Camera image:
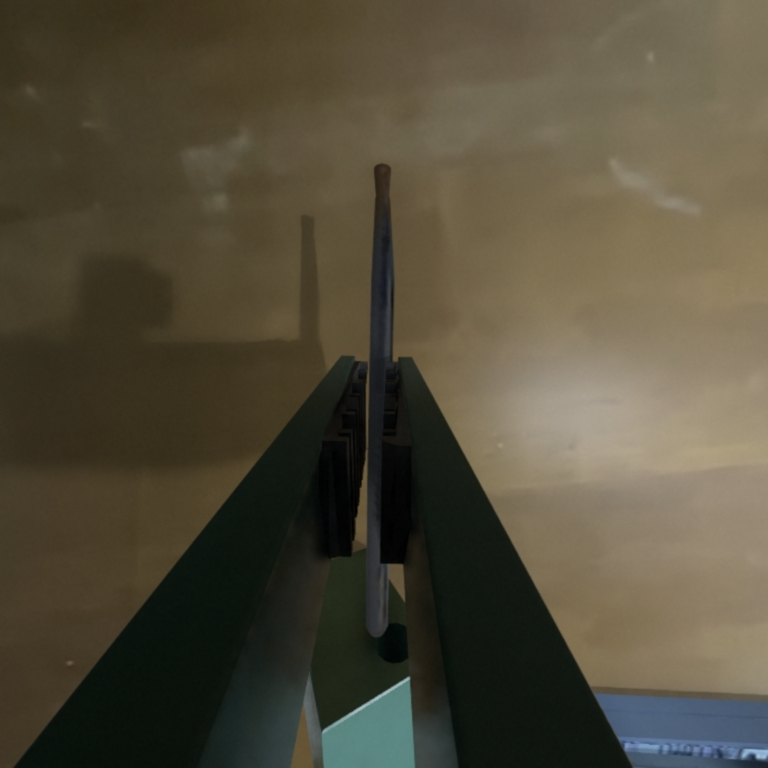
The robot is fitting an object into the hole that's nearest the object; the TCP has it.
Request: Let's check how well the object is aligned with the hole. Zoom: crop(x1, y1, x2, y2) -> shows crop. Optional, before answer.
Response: crop(290, 540, 440, 690)
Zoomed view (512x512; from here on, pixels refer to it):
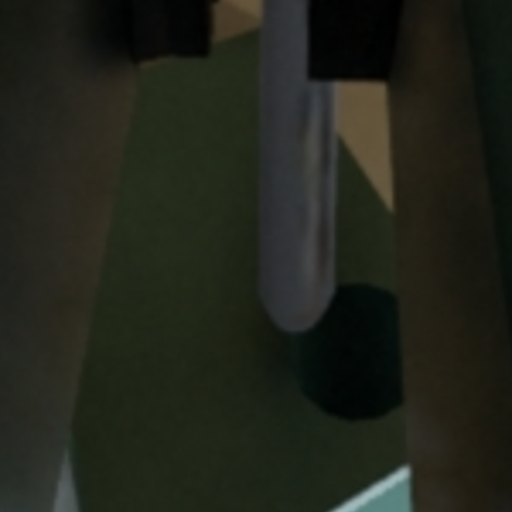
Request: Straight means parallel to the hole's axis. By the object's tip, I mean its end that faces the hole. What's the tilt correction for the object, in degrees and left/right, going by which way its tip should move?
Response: 3° right
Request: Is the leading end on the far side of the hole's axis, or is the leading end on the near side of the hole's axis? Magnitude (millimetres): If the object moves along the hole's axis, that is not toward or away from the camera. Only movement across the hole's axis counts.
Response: 2.7 mm to the far side
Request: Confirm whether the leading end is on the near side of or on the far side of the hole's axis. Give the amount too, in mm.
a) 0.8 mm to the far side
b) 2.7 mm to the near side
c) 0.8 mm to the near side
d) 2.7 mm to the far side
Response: d
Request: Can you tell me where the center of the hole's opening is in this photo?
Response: (357, 347)
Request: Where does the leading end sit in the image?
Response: (295, 306)
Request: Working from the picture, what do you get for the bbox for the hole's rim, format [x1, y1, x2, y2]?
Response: [290, 283, 424, 420]
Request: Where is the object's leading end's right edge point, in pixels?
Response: (329, 305)
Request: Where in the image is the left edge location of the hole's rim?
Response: (288, 352)
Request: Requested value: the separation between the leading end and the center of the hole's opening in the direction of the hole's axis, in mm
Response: 1.8
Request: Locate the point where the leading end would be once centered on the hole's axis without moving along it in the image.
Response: (356, 329)
